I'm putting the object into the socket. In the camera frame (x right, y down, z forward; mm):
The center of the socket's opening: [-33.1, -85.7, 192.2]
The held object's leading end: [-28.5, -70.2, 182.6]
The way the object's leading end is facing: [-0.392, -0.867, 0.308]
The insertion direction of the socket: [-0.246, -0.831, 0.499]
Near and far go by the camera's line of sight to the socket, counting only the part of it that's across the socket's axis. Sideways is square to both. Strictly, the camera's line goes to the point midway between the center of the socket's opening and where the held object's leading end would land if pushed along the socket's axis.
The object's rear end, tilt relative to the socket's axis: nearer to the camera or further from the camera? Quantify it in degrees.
further, 11°
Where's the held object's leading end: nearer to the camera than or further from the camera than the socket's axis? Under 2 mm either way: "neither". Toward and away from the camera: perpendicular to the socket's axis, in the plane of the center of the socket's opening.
neither
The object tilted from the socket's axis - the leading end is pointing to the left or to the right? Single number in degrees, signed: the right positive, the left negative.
-8
